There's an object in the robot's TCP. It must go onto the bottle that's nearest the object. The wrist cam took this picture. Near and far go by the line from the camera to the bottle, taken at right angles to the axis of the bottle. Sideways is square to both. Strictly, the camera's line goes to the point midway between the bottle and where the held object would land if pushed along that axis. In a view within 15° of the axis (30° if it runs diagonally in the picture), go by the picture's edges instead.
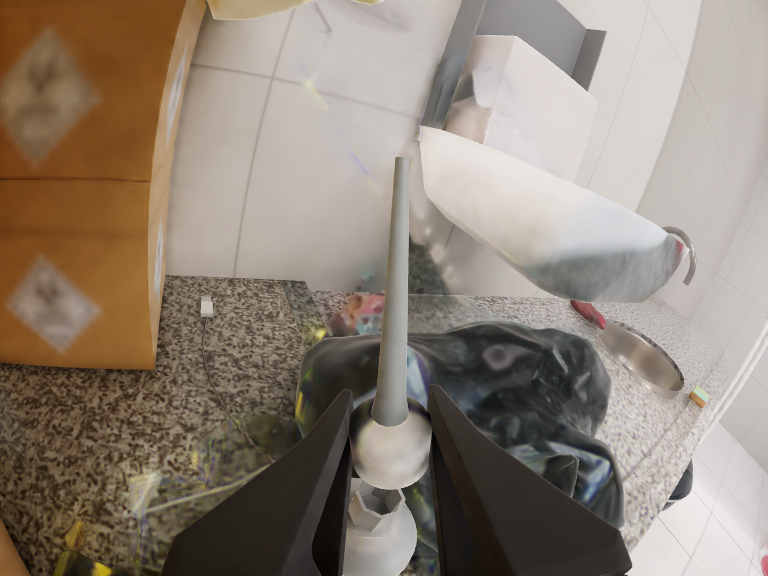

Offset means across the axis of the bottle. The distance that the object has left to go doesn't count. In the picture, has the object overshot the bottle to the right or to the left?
It has overshot to the left.

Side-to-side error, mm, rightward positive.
-5 mm

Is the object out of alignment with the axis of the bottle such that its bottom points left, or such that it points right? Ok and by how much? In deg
17° right

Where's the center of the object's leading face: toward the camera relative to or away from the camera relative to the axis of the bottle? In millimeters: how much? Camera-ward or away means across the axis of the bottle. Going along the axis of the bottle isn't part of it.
3 mm toward

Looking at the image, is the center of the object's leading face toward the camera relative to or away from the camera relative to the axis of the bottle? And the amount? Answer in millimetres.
3 mm toward

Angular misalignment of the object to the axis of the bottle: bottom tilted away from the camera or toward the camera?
away

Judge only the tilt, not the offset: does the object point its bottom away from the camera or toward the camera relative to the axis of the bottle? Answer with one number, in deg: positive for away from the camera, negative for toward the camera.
+9

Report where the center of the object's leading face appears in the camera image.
(390, 457)

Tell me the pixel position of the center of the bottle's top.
(381, 496)

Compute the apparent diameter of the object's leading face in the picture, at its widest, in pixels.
76

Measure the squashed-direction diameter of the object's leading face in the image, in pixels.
60

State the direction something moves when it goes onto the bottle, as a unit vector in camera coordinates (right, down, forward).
[-0.30, 0.84, 0.45]

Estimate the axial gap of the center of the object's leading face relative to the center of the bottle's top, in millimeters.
27

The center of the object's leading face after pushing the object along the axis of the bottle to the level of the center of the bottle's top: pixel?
(368, 494)
